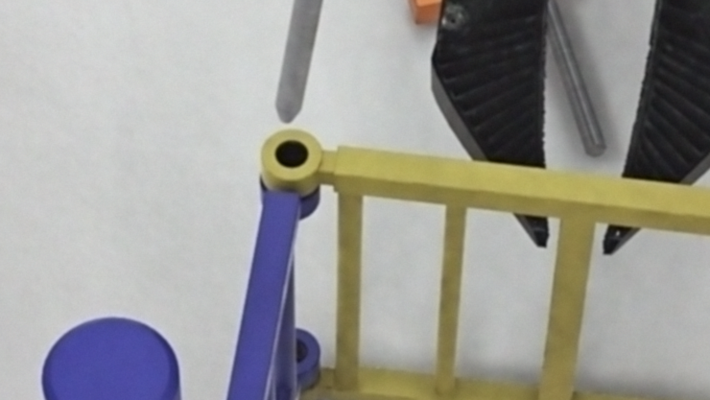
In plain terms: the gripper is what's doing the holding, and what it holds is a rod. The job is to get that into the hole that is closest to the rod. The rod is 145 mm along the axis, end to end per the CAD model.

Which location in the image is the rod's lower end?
(286, 117)

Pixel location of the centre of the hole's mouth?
(291, 154)

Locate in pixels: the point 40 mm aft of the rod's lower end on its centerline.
(306, 13)

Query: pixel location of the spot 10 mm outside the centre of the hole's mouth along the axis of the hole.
(291, 129)

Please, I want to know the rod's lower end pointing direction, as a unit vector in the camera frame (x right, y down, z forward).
[-0.13, 0.51, 0.85]

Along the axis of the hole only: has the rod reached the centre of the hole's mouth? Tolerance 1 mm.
no

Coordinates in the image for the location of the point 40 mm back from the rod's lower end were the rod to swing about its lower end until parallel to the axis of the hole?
(284, 9)

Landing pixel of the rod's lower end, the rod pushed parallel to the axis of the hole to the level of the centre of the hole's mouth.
(287, 184)

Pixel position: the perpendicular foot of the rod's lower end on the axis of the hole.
(290, 86)

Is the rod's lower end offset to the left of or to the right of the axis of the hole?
left

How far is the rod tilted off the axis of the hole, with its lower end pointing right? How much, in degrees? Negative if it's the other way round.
-6

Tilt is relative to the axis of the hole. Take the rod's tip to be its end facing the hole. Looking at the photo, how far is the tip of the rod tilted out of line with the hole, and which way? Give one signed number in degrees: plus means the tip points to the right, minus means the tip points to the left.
-6°

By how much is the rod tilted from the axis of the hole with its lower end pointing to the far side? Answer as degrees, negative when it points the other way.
1

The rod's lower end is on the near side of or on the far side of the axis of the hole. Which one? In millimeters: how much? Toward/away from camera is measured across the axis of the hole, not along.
near side, 8.1 mm

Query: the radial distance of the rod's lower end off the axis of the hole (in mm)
8.2 mm
